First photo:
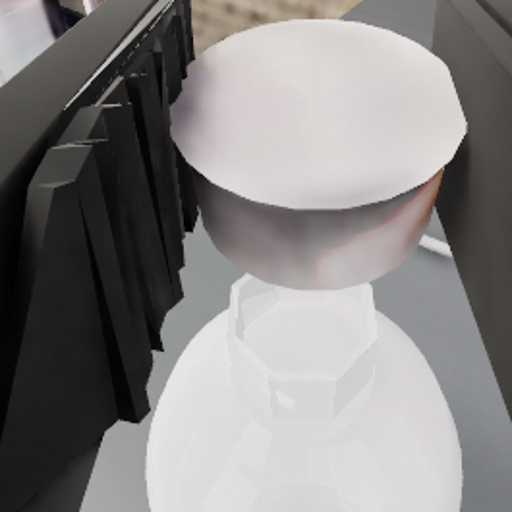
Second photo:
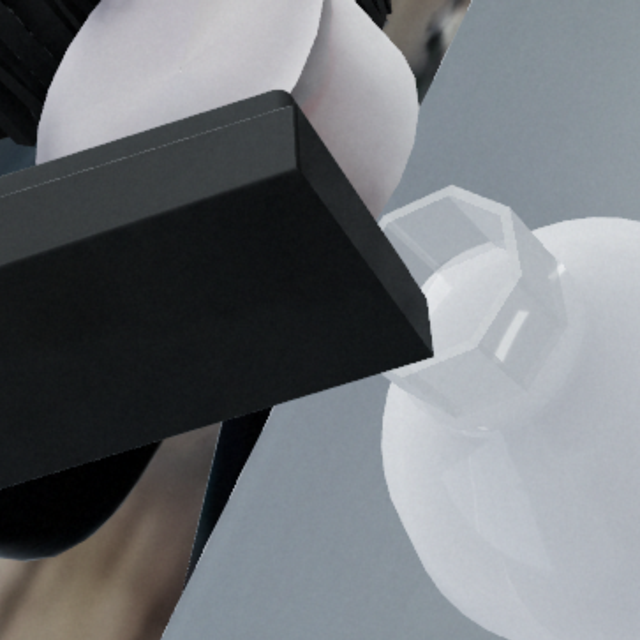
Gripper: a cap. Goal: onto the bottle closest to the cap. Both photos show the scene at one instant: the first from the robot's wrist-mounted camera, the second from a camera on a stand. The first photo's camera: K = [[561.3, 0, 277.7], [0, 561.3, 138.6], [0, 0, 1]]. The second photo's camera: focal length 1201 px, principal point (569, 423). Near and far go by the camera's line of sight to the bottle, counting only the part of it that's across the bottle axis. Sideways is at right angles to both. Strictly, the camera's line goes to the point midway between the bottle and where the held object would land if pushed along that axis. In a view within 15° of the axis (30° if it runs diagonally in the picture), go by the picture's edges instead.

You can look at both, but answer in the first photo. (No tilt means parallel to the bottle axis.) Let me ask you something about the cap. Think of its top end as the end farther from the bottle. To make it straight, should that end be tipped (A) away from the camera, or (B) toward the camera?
A
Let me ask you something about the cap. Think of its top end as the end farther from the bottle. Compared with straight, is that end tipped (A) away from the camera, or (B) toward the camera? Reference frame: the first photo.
B
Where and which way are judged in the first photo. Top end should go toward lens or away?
away
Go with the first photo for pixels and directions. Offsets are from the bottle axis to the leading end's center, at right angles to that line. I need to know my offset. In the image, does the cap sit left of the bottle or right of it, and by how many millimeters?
Right of it, 2 mm
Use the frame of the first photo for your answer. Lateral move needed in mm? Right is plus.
-2 mm
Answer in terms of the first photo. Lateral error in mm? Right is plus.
2 mm
